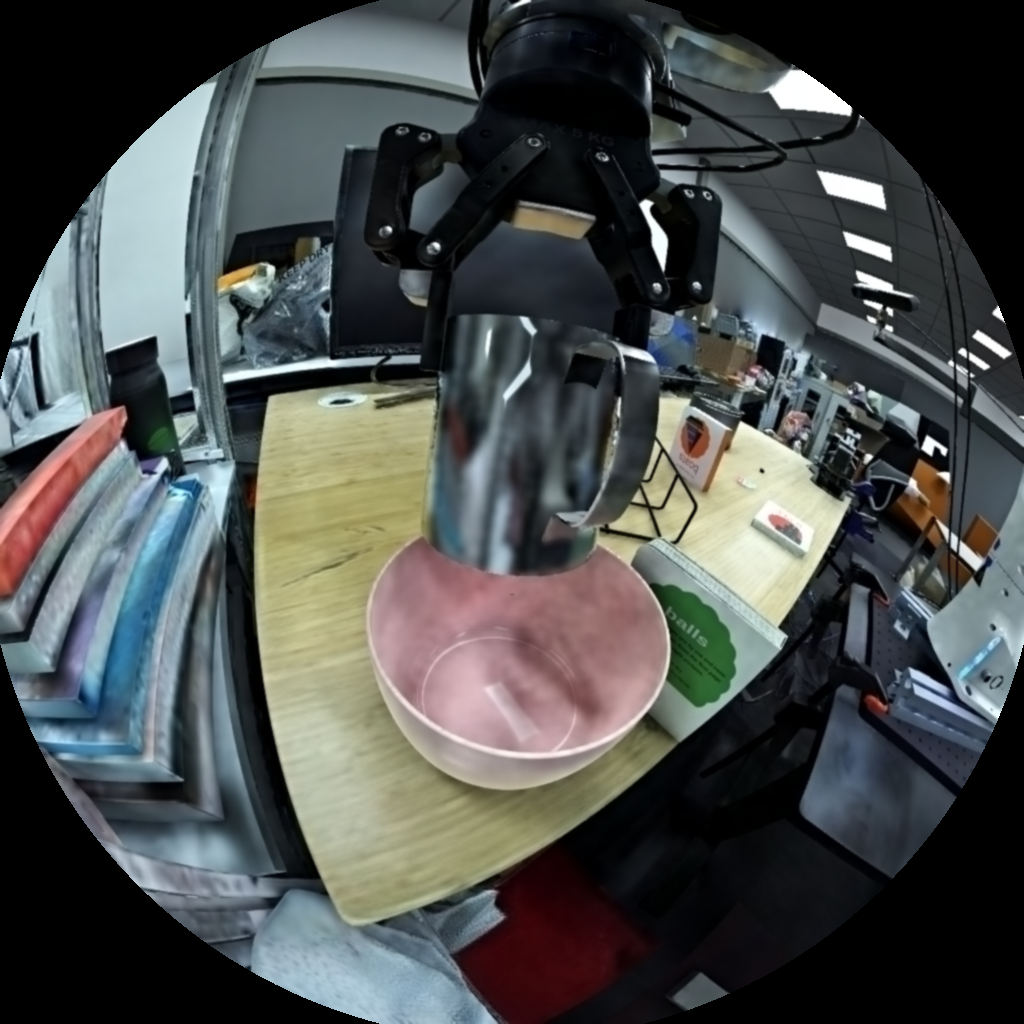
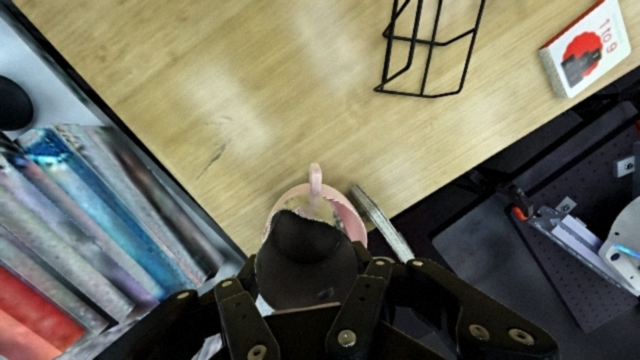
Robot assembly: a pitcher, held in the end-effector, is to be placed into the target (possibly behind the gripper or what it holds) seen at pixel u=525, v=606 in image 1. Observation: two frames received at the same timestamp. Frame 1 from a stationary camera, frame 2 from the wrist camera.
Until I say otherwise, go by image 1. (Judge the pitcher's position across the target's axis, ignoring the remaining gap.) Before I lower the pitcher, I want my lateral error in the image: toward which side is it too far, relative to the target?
The left.

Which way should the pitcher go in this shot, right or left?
It should go right.

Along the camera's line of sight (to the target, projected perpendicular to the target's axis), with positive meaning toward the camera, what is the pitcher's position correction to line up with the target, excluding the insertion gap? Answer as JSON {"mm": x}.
{"mm": 29.5}

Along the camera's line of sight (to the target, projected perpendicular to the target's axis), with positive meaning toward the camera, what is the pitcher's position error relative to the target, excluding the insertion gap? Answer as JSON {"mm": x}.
{"mm": -29.5}

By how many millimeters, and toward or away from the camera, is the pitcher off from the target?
29.5 mm away from the camera.

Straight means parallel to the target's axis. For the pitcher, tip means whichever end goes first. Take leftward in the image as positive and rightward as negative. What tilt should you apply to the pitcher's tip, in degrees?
2°

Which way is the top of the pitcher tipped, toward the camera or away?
away

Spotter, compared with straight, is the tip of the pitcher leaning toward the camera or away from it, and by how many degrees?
Toward the camera, 11°
